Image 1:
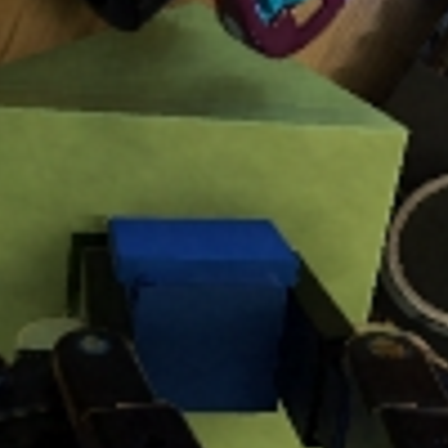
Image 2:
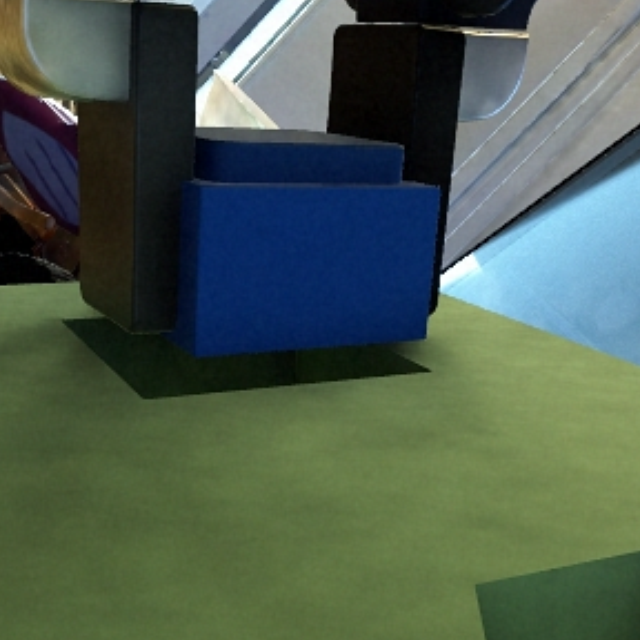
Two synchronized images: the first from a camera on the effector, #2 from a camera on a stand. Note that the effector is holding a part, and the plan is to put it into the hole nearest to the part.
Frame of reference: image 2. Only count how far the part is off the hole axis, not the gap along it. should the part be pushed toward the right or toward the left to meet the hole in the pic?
toward the left
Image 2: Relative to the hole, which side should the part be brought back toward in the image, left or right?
Left
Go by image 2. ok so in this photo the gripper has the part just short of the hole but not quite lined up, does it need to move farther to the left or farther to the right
farther to the left
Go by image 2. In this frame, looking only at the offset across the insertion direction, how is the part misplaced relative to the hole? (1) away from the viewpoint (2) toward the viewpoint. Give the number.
1
